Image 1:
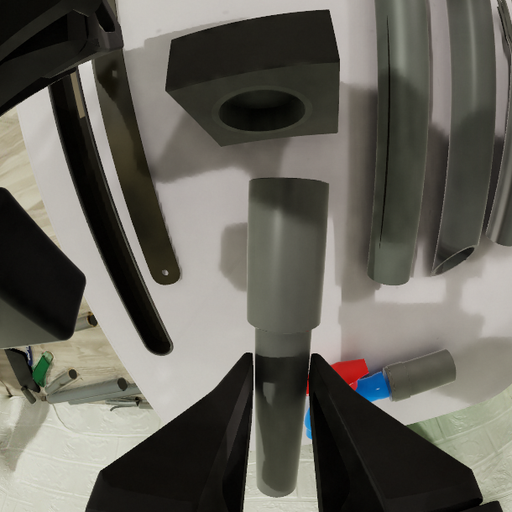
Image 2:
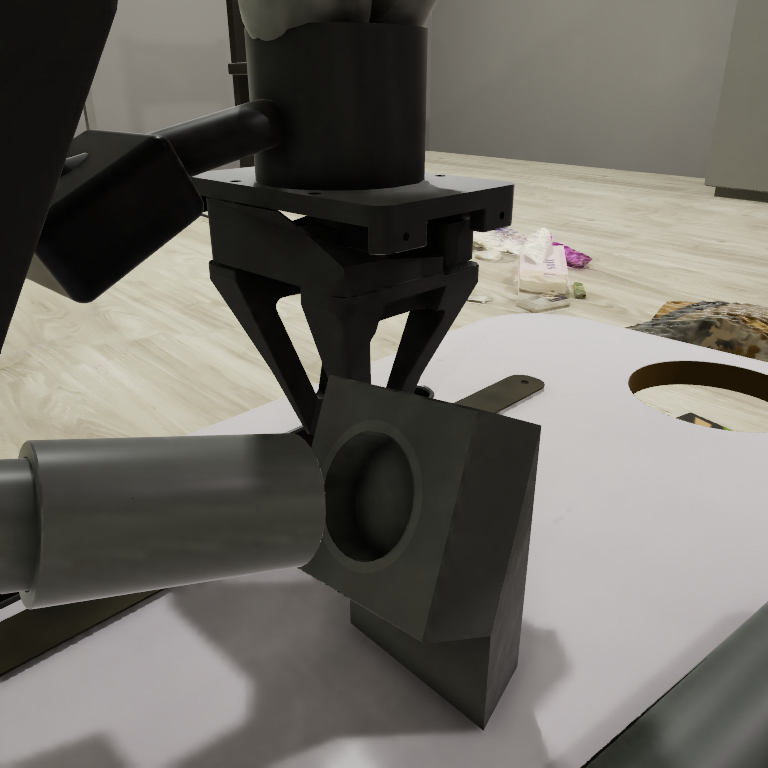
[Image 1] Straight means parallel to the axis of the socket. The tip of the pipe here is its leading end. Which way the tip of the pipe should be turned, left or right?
It should be turned to the left.
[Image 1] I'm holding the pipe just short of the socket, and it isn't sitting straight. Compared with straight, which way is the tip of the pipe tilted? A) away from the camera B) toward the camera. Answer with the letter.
B
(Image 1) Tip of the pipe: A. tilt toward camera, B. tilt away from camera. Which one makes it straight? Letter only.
B
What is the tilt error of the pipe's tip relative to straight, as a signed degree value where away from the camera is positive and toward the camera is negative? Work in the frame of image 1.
-12°
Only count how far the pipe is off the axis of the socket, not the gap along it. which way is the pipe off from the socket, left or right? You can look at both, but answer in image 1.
right
